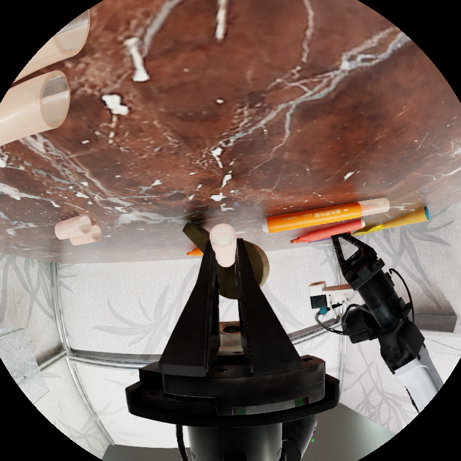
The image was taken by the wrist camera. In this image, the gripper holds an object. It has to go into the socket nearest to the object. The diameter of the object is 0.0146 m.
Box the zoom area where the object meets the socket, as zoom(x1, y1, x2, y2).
zoom(170, 210, 270, 310)
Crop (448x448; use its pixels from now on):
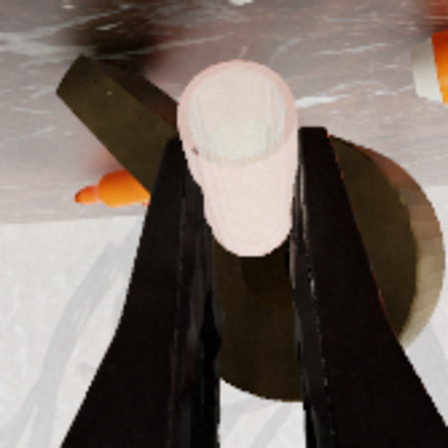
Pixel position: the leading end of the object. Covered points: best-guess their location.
[251, 213]
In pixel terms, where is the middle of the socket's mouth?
[282, 266]
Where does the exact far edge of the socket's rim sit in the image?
[240, 267]
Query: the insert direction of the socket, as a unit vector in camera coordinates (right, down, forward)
[0.37, 0.15, 0.92]
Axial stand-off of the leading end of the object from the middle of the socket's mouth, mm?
9 mm
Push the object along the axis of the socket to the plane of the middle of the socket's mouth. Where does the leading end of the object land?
[272, 214]
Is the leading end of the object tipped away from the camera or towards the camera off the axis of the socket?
Away
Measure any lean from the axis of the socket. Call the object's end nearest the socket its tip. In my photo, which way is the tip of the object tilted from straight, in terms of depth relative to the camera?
Away from the camera
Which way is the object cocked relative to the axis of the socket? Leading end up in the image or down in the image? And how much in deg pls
Down, 18°
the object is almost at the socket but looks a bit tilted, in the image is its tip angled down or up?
its tip is angled down.
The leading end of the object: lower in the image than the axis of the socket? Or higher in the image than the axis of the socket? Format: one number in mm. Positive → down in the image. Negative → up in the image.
-9
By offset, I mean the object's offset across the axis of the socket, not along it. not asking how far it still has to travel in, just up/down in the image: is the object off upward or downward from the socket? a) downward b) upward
b
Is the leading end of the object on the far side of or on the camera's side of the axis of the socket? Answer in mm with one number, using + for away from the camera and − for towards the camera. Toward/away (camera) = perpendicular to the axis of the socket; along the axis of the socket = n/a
1
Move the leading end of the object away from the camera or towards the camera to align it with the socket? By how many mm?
Towards, 1 mm
